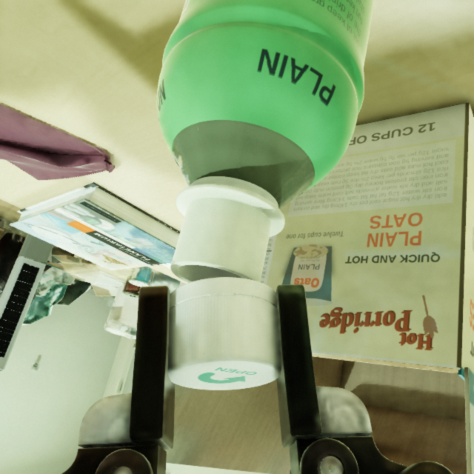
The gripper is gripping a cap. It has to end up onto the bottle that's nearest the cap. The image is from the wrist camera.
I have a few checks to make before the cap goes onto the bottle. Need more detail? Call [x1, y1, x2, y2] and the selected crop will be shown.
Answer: [130, 230, 320, 420]
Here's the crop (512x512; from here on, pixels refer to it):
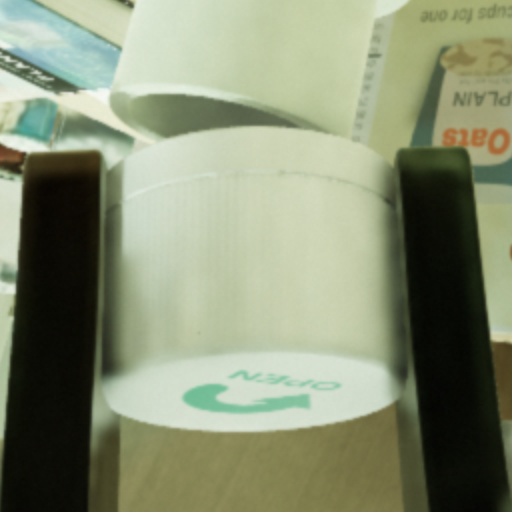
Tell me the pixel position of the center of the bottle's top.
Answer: (226,133)
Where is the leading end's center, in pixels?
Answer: (250,192)
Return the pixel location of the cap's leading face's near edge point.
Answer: (261,125)
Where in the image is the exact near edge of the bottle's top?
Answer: (233,96)
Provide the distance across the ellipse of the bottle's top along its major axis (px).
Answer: 244 px
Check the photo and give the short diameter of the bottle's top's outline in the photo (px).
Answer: 68 px
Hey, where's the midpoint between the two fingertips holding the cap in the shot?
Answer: (250,182)
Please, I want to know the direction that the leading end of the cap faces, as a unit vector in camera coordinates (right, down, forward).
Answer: [-0.03, -0.85, 0.52]
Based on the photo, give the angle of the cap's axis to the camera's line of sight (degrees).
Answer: 66°
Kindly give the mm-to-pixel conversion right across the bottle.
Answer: 9.7
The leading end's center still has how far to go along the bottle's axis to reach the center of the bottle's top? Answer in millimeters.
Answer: 5.0 mm
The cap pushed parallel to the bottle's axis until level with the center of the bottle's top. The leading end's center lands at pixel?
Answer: (261,146)
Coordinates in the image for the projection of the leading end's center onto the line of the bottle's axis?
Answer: (215,179)
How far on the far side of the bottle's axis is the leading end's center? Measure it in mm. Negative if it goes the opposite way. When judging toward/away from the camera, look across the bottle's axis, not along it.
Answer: 1.8
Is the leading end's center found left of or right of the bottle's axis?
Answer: Right
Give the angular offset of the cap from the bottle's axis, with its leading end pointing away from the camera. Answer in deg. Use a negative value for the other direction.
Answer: 11
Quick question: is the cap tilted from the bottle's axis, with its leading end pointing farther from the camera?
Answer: Yes
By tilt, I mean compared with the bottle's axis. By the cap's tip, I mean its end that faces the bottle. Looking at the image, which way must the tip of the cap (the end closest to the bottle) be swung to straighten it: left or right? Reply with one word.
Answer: right
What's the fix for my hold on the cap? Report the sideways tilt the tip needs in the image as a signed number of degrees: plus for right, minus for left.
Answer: 13°
